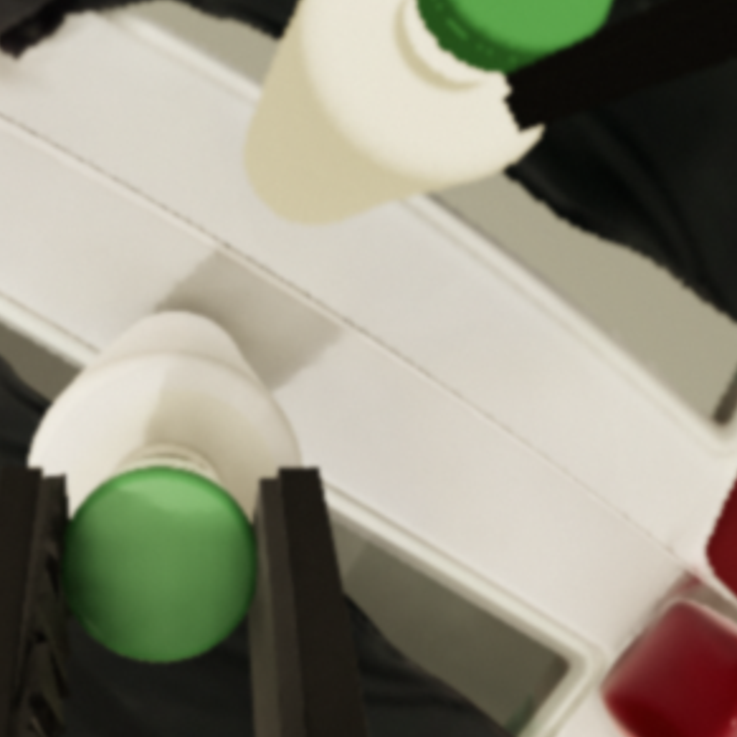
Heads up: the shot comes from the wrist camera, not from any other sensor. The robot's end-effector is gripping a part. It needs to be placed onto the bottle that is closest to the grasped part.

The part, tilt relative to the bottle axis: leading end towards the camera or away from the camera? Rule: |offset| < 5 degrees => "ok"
Away

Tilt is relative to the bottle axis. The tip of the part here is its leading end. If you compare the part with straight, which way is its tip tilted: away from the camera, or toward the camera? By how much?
Away from the camera, 10 degrees

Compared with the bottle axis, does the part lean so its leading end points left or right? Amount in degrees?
0 degrees

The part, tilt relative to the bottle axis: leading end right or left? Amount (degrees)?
0 degrees
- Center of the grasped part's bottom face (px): (161, 541)
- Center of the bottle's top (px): (164, 512)
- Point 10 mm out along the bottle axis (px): (164, 527)
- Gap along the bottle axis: 19 mm
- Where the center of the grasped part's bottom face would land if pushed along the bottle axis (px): (162, 512)
